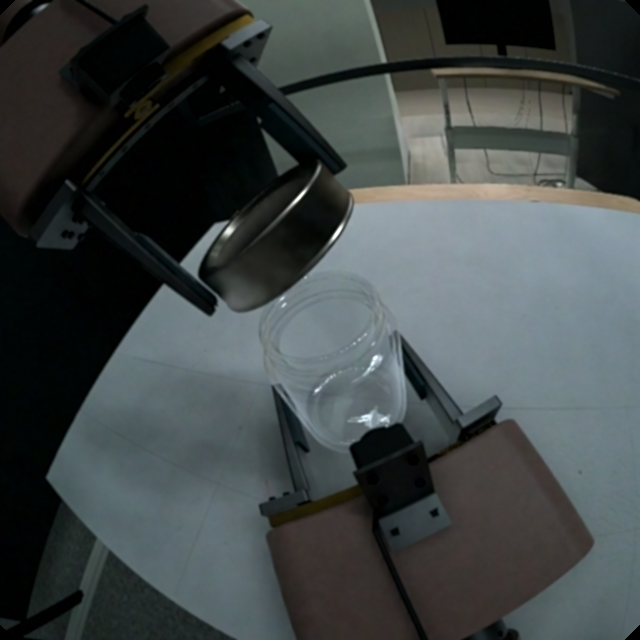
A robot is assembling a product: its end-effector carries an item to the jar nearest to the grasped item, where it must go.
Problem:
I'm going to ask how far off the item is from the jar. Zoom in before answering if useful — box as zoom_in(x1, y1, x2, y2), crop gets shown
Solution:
zoom_in(180, 140, 460, 420)
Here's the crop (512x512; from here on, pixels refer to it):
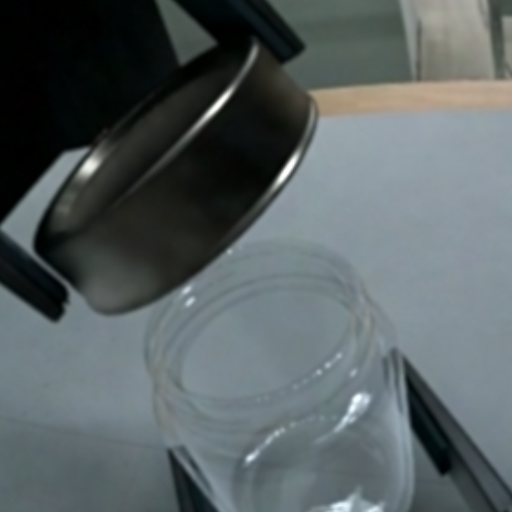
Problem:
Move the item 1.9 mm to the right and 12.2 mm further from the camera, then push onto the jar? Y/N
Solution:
No. That move goes the wrong way. Swing the item's tail end 21 degrees to the right and 8 degrees nearer to the camera, pivoting on its lower end. Move the item 1.9 mm to the right and 12.2 mm nearer to the camera. Then slide it straight on.
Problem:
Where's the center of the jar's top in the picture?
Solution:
(249, 311)
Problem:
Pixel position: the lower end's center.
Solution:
(192, 193)
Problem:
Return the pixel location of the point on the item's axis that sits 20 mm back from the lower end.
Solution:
(135, 136)
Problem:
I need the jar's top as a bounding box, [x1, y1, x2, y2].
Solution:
[143, 236, 366, 409]
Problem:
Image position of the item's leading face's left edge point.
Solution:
(88, 290)
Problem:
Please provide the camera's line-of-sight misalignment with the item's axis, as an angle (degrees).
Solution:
71 degrees
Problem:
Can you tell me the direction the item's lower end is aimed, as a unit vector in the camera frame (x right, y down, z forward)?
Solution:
[0.61, 0.56, 0.56]
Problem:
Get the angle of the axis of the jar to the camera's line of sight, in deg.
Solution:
48 degrees
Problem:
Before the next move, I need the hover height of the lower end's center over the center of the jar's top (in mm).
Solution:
31.8 mm
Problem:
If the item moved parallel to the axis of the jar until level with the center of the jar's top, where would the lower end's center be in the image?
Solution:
(231, 286)
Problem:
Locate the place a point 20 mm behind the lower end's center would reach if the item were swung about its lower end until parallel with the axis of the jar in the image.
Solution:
(163, 122)
